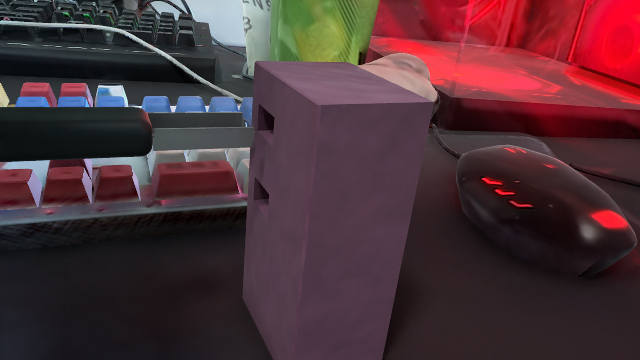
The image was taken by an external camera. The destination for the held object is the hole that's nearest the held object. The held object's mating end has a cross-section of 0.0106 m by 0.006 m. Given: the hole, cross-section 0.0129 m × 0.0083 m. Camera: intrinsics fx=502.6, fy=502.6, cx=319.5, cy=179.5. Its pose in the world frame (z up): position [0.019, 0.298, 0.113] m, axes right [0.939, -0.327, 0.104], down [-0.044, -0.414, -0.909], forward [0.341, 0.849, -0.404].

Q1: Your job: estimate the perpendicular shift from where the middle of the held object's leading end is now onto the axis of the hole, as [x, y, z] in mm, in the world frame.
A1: [0.2, -1.7, 1.8]

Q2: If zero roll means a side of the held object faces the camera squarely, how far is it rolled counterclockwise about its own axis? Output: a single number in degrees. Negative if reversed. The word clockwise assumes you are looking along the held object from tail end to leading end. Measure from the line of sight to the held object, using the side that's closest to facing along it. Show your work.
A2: Across its leading end, its midline runs from [247, 138] to [249, 119]
Square to the camera, that would run from [248, 140] to [248, 118]
So it's rolled about 25° clockwise
Final answer: -25

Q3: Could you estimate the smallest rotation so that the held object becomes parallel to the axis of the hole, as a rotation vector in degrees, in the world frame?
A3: [0, -2, 0]

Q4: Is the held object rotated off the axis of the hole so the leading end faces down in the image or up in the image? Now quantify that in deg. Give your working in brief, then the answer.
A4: Leading end at [248, 129]
50 mm back along its center line: [47, 132]
If it were straight, that would be at [47, 138]
The difference has a component of 5.6 px up in the image
At about 4.23 px/mm, that's 5.6 / 4.23 = 1.3 mm
Its tail end leans asin(1.3 / 50) = 1° that way, so its leading end points down in the image
Final answer: down, 1 deg

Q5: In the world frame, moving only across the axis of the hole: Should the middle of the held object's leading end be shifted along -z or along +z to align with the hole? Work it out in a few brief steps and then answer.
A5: Move down in the image ≈ -1.1 mm, along [0.04, -0.33, -0.94]
Move farther from the camera ≈ -2.2 mm, along [-0.10, 0.94, -0.33]
z: -1.1 × -0.94 + -2.2 × -0.33 = 1.8 mm
Final answer: +z

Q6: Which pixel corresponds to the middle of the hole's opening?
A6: [265, 124]

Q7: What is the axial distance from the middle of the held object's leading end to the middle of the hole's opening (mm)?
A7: 4.3 mm

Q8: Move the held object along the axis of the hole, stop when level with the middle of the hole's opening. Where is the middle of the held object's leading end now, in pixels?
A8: [263, 128]
